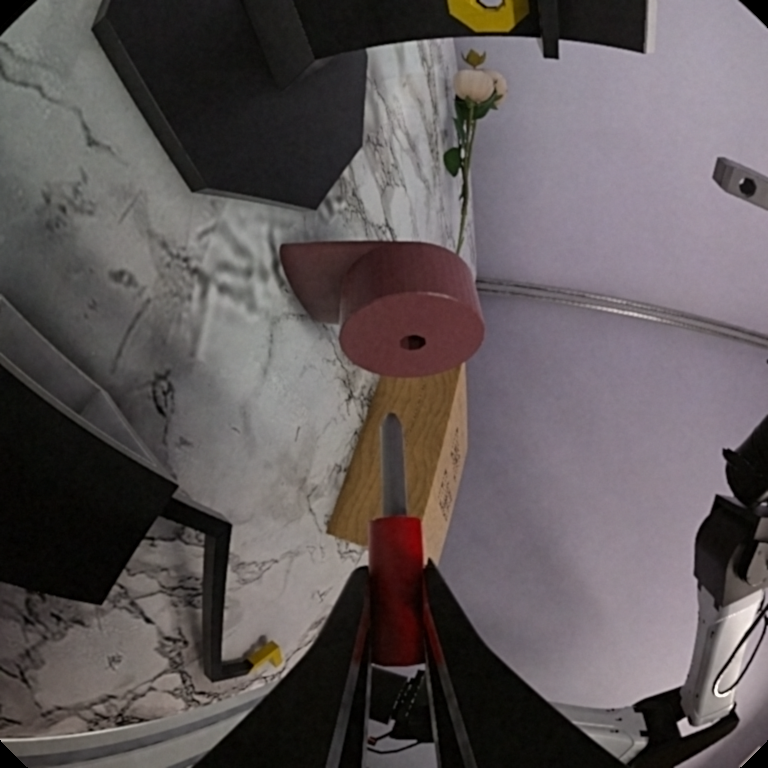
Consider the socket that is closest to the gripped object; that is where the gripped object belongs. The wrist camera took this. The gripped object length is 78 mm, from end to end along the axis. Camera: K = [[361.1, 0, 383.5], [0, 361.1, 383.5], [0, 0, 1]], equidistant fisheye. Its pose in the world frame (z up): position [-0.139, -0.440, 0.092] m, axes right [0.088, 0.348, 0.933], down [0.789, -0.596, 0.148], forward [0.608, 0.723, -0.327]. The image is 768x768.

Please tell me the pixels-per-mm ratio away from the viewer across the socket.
1.5
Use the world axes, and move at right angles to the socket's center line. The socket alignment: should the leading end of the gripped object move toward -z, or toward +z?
+z
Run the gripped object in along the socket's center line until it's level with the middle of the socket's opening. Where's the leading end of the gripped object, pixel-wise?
[388, 347]
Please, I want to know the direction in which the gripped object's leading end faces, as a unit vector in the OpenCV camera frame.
[-0.03, -0.83, 0.56]
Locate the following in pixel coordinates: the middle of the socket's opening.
[412, 342]
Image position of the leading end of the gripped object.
[391, 414]
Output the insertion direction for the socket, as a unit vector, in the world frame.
[-0.41, 0.86, -0.31]
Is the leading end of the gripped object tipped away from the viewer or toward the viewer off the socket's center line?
Away
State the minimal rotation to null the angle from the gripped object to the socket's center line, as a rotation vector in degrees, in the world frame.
[1, 2, 5]
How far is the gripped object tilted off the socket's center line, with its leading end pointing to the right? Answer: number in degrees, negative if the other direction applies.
-0.5
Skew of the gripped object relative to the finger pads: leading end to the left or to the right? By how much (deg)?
Right, 0.2°
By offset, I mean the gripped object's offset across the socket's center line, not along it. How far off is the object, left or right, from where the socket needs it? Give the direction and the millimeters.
8.8 mm left
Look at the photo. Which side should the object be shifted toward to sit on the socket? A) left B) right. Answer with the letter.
B
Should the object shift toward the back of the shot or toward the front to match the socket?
Toward the front
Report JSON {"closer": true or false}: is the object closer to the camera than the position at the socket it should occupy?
{"closer": false}
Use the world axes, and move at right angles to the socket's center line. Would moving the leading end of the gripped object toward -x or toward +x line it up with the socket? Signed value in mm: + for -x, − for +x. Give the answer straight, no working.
+1.7
